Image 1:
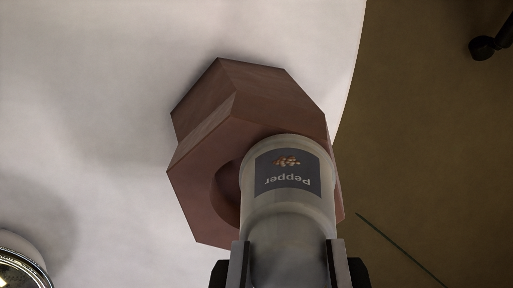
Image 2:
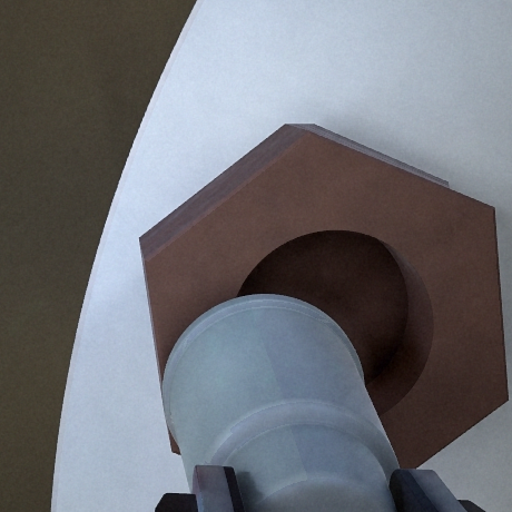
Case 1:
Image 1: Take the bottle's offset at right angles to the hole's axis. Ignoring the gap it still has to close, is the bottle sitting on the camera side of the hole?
Yes
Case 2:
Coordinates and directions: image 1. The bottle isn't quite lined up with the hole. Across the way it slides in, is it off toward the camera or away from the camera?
toward
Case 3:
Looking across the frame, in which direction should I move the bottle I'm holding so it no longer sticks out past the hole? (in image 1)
To the left.
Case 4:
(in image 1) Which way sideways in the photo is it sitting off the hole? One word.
right
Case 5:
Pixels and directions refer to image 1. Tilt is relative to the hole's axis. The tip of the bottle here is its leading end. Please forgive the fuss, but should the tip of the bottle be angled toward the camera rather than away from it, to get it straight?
Yes
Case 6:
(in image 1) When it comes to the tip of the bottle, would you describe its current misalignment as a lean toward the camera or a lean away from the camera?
Away
